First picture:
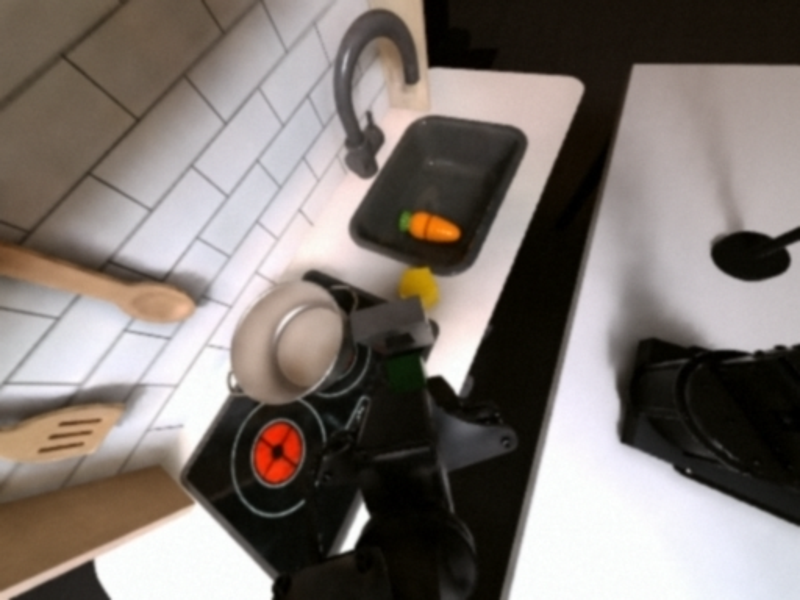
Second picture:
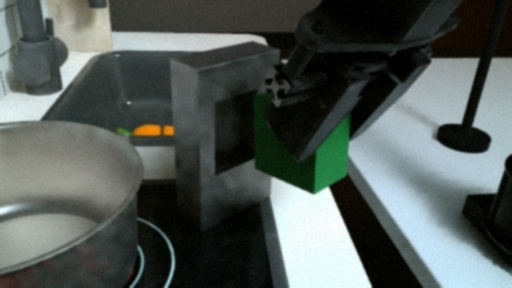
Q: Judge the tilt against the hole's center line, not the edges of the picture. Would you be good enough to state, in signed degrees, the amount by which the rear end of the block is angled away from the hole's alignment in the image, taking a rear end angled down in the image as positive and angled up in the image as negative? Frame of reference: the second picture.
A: -5°
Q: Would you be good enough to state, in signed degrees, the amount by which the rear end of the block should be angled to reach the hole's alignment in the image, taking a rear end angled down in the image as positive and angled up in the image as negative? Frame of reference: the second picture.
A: +5°
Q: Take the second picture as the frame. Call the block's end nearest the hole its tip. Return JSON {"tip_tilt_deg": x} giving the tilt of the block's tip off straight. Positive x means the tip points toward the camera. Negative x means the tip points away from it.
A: {"tip_tilt_deg": -2}
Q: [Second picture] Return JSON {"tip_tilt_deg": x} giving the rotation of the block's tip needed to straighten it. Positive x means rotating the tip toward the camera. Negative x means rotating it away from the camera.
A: {"tip_tilt_deg": 2}
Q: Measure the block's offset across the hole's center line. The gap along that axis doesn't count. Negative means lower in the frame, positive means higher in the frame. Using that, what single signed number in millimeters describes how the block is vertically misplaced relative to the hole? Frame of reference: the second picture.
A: +11 mm
